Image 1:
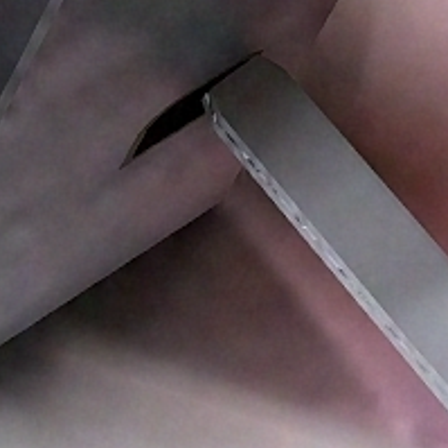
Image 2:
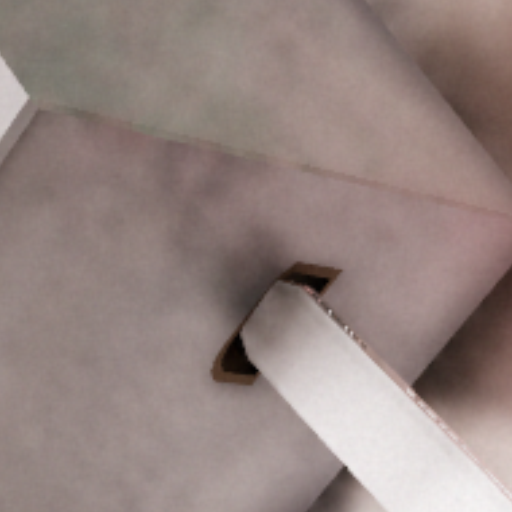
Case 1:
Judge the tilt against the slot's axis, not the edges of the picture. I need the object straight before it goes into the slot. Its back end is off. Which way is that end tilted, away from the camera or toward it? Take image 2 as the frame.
Away from the camera.

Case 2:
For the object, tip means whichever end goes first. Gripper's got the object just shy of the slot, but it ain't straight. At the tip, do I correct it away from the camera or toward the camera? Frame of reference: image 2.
Away

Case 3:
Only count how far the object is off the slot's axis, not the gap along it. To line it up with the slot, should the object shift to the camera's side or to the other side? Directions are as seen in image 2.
the other side

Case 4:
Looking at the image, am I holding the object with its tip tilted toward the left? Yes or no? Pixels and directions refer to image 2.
Yes
